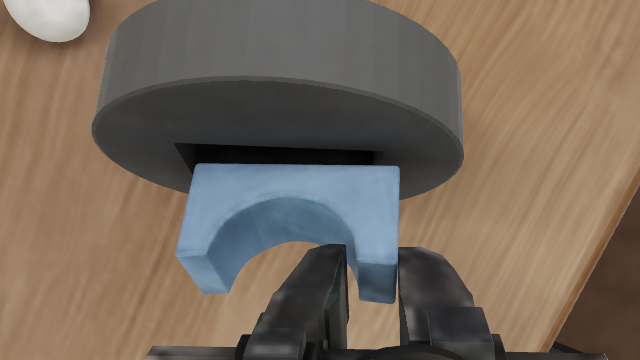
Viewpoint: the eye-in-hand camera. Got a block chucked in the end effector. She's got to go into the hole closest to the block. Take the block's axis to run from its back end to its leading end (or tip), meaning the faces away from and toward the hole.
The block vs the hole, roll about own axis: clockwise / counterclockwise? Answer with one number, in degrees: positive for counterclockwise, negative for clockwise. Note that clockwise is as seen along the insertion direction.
+8
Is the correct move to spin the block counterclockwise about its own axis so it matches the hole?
no
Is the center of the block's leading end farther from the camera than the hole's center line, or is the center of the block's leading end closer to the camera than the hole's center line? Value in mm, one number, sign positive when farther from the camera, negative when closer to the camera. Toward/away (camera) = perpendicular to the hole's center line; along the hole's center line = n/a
-3
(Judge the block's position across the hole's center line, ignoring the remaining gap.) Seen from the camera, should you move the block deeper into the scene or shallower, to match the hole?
Deeper
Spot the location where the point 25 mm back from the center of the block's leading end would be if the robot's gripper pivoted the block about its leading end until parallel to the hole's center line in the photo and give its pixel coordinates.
[295, 268]
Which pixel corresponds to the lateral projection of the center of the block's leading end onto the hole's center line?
[278, 190]
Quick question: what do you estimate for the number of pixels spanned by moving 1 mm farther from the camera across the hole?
1.0
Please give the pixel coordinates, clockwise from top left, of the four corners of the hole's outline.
[169, 142], [384, 151], [375, 183], [193, 175]
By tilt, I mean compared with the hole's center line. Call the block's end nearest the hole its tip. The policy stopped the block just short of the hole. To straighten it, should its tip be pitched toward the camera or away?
Its tip should be pitched toward the camera.
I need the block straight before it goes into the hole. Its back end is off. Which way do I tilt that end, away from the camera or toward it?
Away from the camera.
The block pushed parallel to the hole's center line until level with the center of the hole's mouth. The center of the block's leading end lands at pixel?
[301, 162]
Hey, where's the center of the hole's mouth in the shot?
[280, 164]
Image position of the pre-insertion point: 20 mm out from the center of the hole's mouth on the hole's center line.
[276, 224]
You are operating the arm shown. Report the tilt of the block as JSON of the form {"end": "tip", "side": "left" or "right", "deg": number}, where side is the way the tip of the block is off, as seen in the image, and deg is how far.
{"end": "tip", "side": "right", "deg": 5}
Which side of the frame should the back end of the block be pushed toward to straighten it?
Right
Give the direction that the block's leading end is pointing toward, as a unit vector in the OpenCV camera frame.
[0.11, -0.83, 0.55]
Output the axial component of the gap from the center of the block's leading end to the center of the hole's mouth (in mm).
9 mm
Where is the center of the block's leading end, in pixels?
[300, 189]
